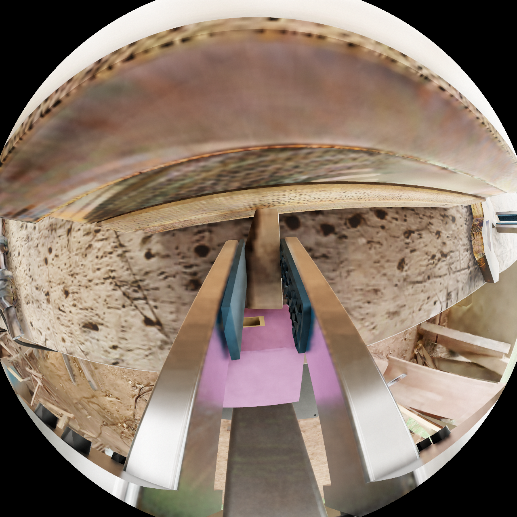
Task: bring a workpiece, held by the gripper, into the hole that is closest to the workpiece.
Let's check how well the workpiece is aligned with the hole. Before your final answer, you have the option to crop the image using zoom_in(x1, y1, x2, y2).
zoom_in(170, 160, 340, 330)
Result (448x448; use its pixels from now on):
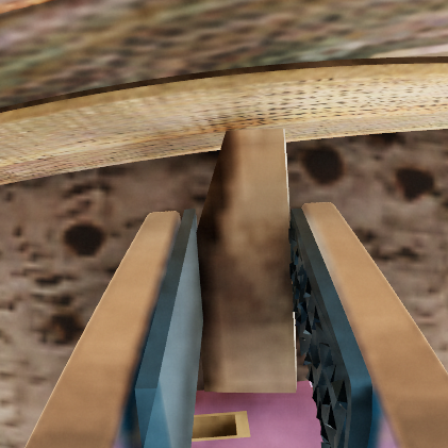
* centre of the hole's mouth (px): [185, 428]
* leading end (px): [251, 385]
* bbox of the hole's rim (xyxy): [133, 414, 237, 441]
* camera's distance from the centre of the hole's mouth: 10.0 cm
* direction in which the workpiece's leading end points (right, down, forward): [0.06, 0.97, 0.24]
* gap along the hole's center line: 5 mm
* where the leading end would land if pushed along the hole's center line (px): [252, 407]
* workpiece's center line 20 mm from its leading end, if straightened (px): [245, 291]

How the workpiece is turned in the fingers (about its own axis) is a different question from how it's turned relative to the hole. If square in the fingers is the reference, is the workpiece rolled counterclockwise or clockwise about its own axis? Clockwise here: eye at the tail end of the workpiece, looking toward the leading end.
clockwise

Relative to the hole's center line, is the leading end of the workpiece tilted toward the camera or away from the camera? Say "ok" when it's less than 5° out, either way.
ok

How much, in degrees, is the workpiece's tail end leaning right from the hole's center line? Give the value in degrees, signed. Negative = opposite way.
0

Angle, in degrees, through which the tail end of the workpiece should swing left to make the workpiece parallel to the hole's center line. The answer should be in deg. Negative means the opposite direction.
0

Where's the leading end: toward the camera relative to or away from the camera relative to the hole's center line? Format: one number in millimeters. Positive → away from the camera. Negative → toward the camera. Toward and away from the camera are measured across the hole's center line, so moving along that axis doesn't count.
5

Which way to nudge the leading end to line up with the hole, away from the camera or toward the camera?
toward

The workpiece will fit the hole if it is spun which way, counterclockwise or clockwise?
counterclockwise

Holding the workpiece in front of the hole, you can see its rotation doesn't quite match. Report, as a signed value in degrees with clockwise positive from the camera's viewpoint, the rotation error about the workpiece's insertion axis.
+11 degrees
